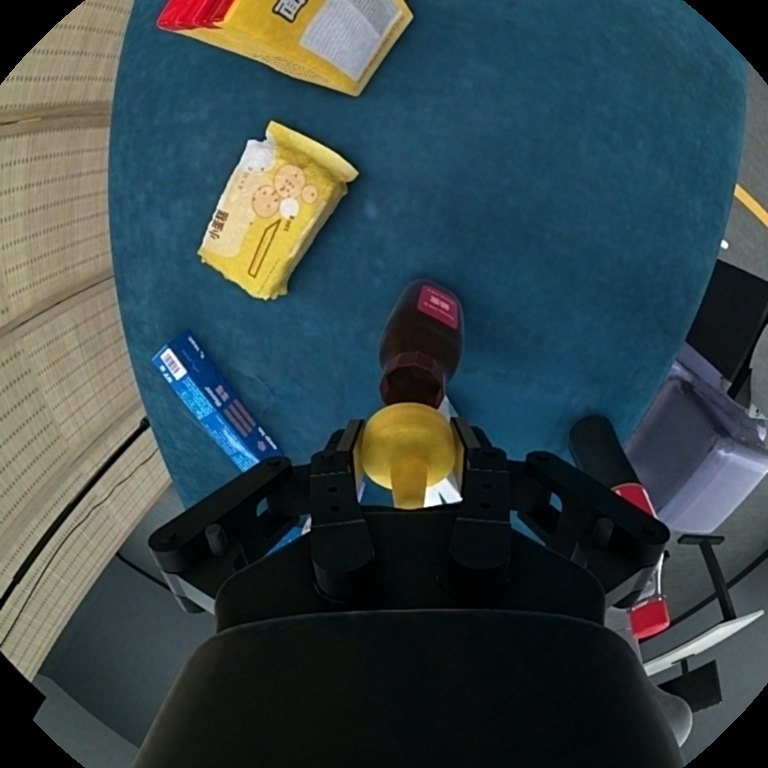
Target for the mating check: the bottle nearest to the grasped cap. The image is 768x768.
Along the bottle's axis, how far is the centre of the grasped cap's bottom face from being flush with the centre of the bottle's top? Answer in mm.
31.4 mm

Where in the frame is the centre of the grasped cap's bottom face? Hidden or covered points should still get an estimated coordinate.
x=408, y=437

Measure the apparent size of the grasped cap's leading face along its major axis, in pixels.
88

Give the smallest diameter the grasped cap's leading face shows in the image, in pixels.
65

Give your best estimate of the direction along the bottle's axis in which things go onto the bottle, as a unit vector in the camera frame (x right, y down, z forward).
[0.18, -0.52, 0.83]

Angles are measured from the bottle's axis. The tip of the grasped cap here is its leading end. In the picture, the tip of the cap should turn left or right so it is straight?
right

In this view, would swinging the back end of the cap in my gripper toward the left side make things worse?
No

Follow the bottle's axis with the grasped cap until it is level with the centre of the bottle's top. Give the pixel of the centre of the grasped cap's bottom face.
x=415, y=399

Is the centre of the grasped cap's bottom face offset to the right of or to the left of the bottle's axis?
right

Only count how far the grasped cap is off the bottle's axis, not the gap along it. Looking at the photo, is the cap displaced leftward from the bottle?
No

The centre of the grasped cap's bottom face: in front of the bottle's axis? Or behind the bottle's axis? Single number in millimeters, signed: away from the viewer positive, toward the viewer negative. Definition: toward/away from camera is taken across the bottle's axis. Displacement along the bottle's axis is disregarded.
4.2

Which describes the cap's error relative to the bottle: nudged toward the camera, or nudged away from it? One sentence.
It's nudged away from the camera.

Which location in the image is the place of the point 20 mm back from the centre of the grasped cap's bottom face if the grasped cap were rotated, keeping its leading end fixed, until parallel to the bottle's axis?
x=401, y=468

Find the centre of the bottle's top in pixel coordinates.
x=411, y=392

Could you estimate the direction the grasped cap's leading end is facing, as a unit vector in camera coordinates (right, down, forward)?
[0.04, -0.55, 0.84]
